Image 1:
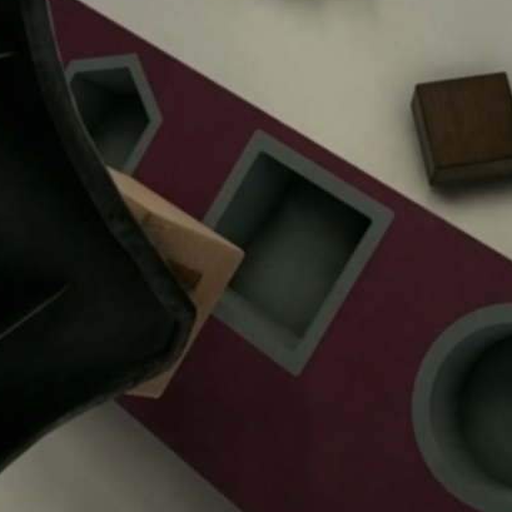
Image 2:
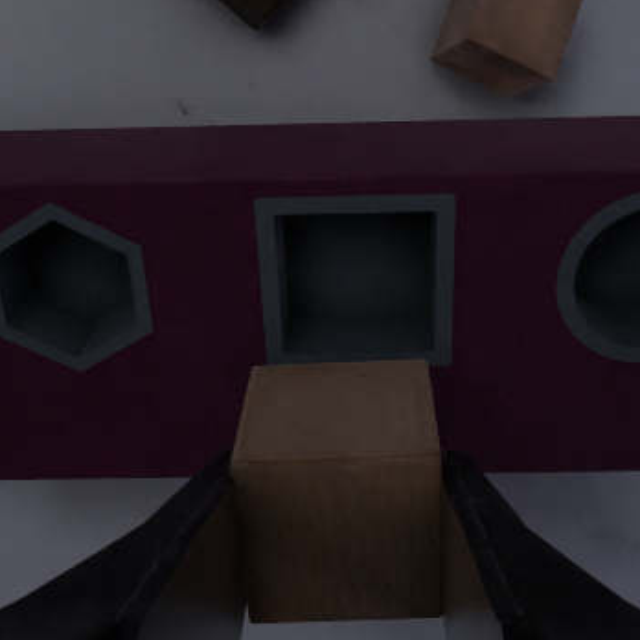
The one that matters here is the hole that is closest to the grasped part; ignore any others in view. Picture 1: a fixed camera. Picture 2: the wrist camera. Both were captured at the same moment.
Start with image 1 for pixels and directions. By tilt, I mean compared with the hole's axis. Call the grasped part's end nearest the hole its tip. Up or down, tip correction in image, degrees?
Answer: Up 2.4°
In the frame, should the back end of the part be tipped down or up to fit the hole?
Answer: down
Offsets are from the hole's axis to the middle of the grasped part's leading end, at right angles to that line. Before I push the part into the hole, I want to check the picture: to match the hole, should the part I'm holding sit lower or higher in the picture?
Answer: higher
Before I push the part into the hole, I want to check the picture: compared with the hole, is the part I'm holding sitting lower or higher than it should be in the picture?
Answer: lower
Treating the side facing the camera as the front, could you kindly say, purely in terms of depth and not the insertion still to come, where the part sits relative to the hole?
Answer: Behind it
